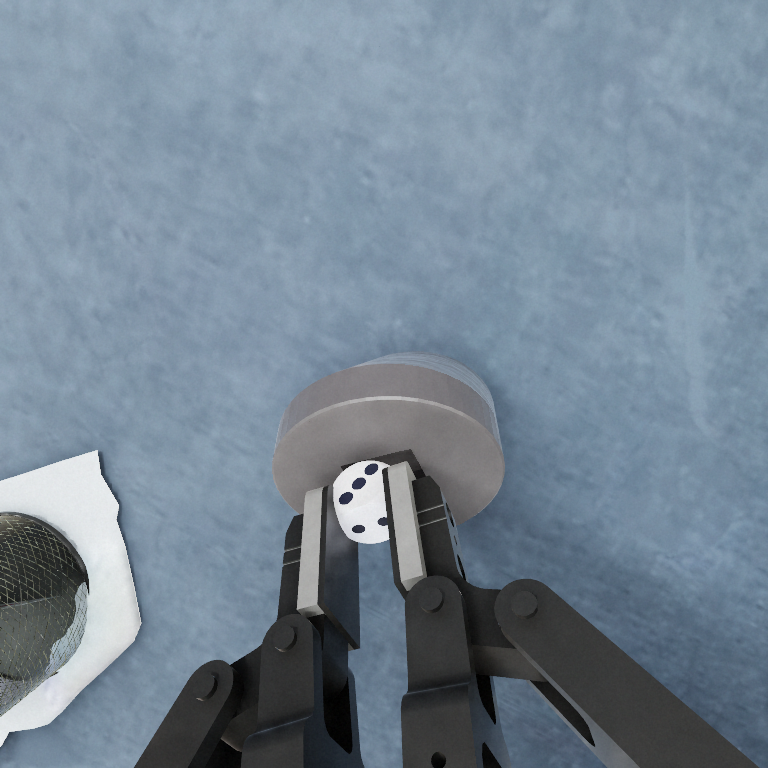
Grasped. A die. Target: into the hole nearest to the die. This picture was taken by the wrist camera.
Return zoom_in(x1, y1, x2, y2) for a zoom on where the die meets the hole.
zoom_in(270, 330, 510, 570)
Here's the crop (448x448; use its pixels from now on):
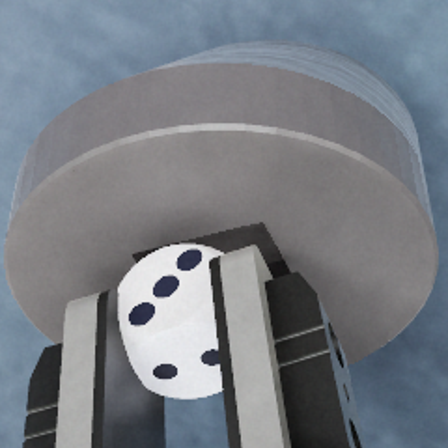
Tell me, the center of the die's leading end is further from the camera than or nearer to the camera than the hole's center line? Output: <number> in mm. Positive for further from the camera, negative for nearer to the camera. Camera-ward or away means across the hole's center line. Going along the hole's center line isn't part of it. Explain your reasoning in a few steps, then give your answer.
Leading end at [185, 279], hole at [220, 278]
Gap along the axis ≈ 5.0 mm
Pushed straight in, it lands at [186, 254]
Its miss has a component of 24.1 px nearer to the camera
Scale that way ≈ 3.8 px/mm
Offset = 24.1 / 3.8 = 6.3 mm
Answer: -6.3
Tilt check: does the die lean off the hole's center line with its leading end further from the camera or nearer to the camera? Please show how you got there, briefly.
If it were straight, the die would be seen about 53° from end-on
It's seen about 47° from end-on
Its tail end leans 53 - 47 = 6° nearer to the camera, so its leading end points further from the camera
Answer: further
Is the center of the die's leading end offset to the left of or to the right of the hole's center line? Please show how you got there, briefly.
Leading end at [185, 279], hole at [220, 278]
Gap along the axis ≈ 5.0 mm
Pushed straight in, it lands at [186, 254]
Its miss has a component of 35.0 px to the left
Scale that way ≈ 6.19 px/mm
Offset = 35.0 / 6.19 = 5.7 mm
Answer: left
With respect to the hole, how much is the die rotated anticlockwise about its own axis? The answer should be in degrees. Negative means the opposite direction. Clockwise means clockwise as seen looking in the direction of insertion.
0
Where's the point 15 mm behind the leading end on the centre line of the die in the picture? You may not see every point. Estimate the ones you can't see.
[188, 356]
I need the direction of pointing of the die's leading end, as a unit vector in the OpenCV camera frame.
[-0.05, -0.61, 0.79]
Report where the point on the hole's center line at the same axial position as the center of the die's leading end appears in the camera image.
[221, 304]
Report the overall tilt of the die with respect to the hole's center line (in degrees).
7°
